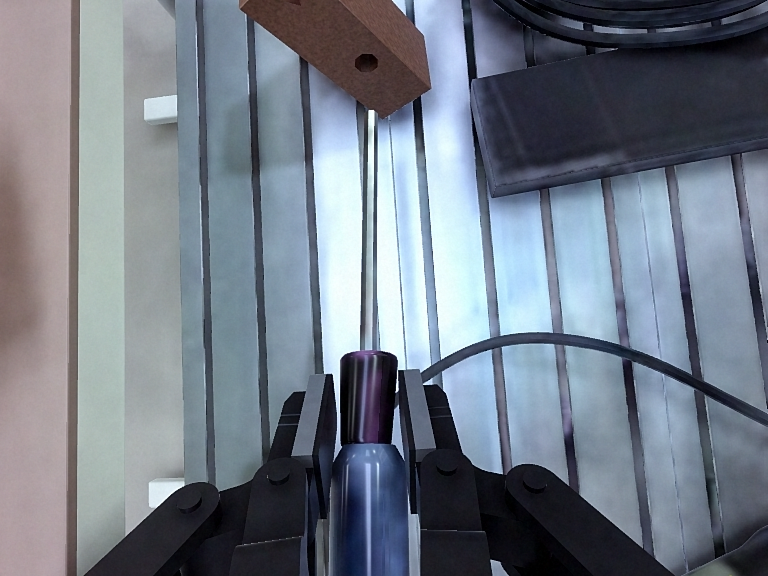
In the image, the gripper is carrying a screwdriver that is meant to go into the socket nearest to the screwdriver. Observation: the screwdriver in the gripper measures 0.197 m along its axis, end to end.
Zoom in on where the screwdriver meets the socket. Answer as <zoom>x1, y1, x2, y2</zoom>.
<zoom>280, 30, 450, 200</zoom>
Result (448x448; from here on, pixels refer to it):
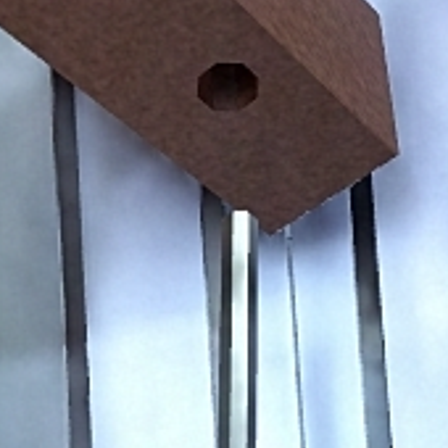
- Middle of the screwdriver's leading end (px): (239, 224)
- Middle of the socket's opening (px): (228, 87)
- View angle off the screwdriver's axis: 48°
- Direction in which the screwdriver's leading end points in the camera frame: [0.00, -0.93, 0.37]
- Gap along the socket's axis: 28.1 mm
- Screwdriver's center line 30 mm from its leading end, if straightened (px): (253, 388)
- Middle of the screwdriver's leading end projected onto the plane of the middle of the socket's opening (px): (228, 85)
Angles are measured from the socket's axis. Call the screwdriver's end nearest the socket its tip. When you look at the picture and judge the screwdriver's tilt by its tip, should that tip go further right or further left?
The tip should go further left.
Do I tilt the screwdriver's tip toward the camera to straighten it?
Yes.
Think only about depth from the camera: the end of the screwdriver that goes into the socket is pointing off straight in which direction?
Away from the camera
